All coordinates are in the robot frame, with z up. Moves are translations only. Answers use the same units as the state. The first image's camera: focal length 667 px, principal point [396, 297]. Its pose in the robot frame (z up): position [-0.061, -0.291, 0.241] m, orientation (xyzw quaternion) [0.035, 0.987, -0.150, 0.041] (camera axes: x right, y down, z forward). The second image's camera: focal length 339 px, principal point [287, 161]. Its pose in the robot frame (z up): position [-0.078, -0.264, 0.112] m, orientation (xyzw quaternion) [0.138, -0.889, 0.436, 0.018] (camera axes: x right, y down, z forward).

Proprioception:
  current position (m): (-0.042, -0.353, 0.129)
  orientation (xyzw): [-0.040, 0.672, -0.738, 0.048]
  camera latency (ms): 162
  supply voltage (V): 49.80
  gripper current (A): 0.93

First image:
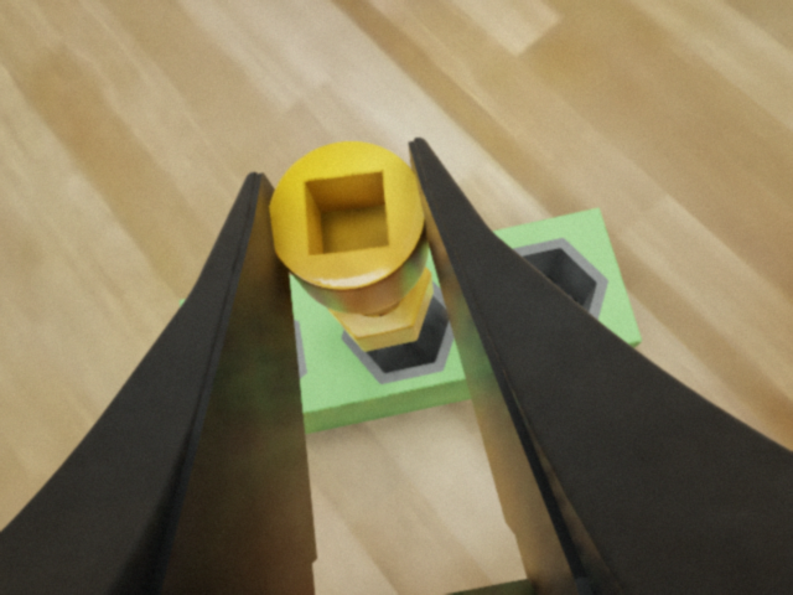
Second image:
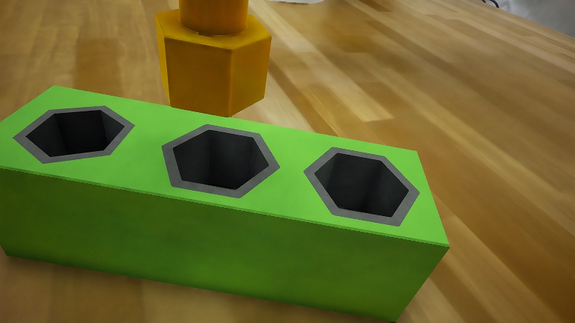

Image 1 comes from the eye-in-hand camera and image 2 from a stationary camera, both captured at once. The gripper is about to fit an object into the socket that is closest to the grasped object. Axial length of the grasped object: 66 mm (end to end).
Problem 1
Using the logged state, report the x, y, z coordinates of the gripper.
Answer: (-0.042, -0.353, 0.129)

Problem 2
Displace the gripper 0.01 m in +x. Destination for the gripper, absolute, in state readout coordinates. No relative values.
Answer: (-0.032, -0.353, 0.129)
